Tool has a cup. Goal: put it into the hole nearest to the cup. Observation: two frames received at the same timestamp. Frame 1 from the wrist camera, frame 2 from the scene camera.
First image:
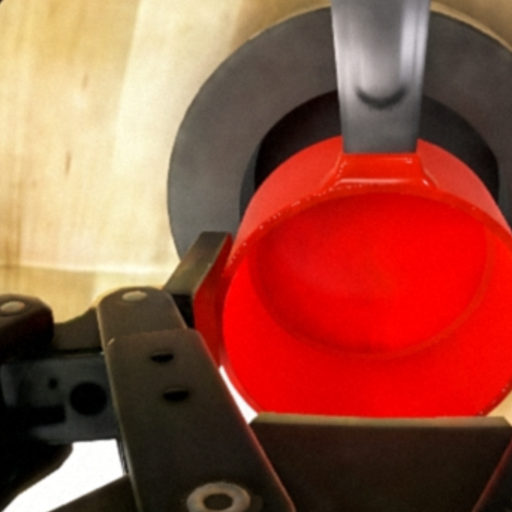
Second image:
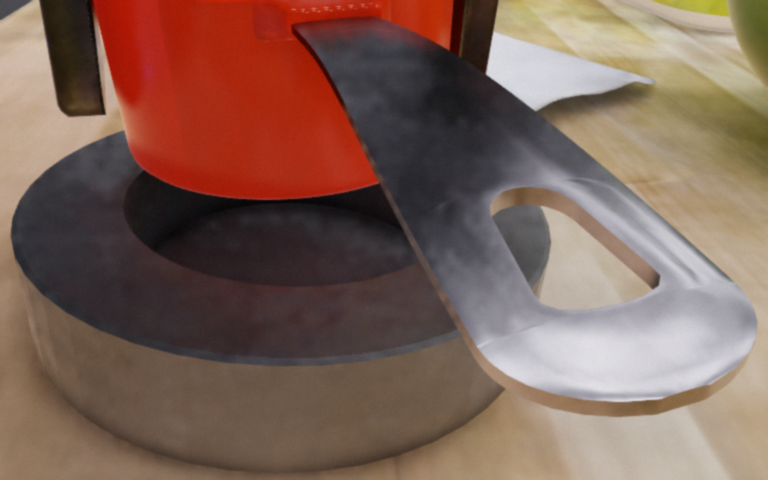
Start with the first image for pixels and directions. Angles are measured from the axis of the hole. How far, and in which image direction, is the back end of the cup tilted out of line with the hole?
5° to the right
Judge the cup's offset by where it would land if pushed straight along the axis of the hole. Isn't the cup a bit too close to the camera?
No
